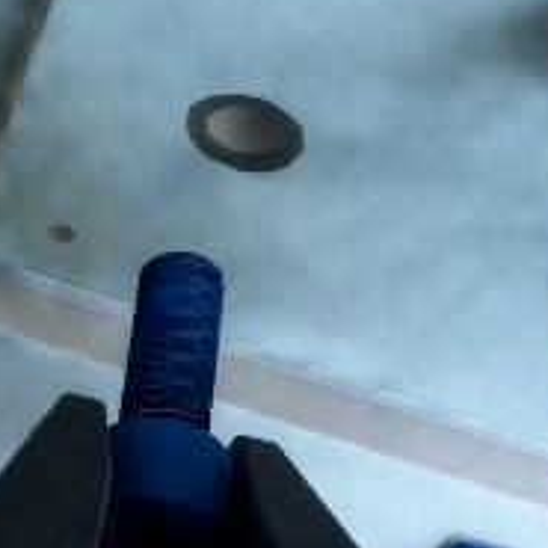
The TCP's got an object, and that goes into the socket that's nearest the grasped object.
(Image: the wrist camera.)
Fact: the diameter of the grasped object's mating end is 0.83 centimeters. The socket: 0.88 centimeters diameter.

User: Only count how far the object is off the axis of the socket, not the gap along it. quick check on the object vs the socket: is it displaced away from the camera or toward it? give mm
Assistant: toward the camera, 4.0 mm
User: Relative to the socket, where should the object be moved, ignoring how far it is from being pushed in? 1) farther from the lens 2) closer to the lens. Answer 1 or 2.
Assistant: 1
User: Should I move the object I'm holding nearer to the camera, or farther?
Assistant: I should move it farther.
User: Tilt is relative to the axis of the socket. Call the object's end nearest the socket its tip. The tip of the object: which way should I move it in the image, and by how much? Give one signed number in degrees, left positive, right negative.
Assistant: -5°
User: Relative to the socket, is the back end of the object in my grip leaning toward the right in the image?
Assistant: Yes
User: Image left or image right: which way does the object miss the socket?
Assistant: Image left
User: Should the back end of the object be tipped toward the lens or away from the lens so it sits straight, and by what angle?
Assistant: Away from the lens, 5°
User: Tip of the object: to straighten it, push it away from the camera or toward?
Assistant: Toward
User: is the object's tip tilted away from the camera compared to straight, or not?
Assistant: yes
